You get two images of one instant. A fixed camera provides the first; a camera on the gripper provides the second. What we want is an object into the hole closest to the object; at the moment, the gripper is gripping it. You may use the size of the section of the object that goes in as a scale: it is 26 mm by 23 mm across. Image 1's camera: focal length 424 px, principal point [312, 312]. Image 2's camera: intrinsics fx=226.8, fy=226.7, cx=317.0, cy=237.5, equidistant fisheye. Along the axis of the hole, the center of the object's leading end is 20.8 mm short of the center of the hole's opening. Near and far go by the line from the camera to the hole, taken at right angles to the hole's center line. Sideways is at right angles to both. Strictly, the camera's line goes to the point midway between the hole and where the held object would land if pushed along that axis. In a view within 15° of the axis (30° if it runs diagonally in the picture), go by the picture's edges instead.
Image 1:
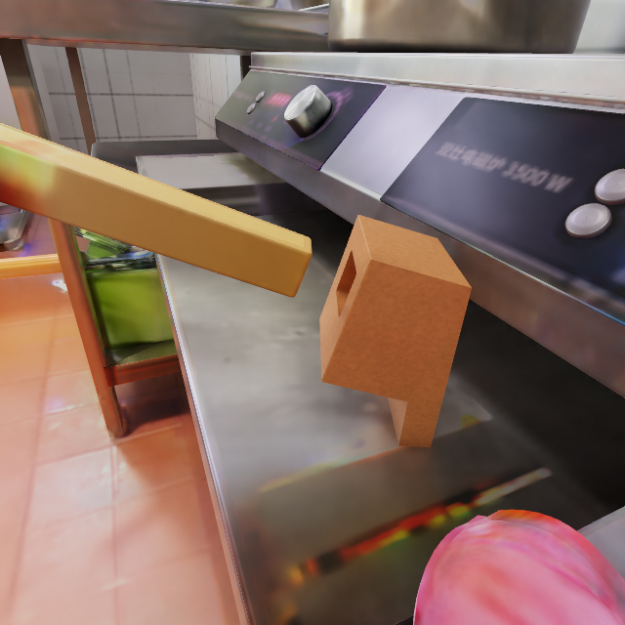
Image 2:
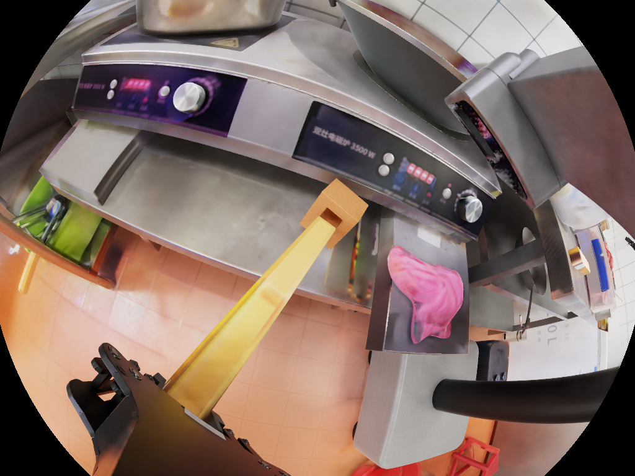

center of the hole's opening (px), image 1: [345, 282]
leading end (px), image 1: [304, 267]
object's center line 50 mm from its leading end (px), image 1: [198, 230]
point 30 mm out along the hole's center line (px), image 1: [284, 266]
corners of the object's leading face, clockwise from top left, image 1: [312, 237], [314, 254], [295, 299], [295, 279]
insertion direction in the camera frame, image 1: [0.96, 0.25, 0.15]
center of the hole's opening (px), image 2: [330, 220]
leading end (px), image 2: [323, 228]
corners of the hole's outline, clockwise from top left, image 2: [326, 206], [344, 221], [333, 232], [317, 218]
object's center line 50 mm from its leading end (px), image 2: [303, 252]
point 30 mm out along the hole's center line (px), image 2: [319, 233]
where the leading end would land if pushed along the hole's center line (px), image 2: [330, 218]
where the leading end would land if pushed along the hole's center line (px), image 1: [346, 279]
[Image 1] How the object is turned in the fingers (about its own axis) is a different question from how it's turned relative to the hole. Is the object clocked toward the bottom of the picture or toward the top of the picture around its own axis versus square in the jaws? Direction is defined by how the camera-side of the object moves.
up
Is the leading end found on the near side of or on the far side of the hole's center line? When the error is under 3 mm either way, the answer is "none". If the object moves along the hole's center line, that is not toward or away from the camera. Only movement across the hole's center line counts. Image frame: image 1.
none
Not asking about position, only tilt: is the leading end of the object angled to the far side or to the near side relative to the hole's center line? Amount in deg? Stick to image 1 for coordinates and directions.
far side, 2 degrees
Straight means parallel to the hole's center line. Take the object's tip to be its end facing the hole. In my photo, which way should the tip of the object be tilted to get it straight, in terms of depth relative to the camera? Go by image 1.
Toward the camera
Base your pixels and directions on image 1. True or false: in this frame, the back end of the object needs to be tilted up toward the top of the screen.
False
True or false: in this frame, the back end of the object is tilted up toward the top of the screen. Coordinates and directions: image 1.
True
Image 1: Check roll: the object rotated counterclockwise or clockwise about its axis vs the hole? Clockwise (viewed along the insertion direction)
counterclockwise
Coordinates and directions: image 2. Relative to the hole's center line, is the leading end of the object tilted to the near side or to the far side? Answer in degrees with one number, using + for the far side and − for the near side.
4
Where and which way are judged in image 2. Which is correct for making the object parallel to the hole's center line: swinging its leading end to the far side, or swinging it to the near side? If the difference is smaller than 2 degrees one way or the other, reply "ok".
near side
